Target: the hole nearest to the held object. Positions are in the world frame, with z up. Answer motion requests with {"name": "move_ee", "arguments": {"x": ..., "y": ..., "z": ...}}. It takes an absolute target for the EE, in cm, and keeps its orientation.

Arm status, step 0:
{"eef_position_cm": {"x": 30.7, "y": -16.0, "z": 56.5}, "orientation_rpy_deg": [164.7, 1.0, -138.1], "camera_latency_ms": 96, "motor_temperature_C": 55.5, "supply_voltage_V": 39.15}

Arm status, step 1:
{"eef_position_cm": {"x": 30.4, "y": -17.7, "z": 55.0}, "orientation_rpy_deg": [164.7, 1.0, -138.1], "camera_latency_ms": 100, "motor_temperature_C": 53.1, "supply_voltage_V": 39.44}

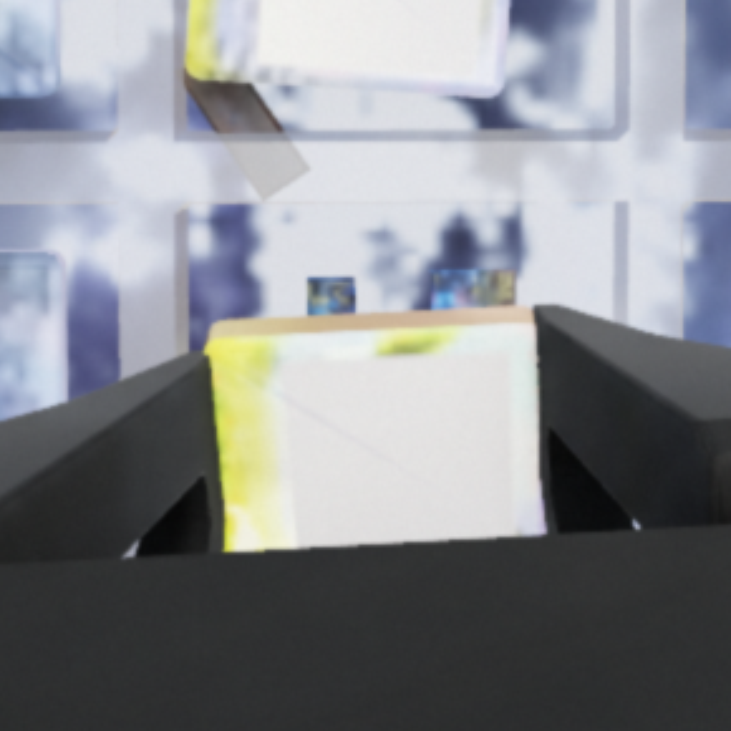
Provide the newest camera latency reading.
100 ms
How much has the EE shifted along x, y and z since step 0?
{"x": -0.3, "y": -1.7, "z": -1.5}
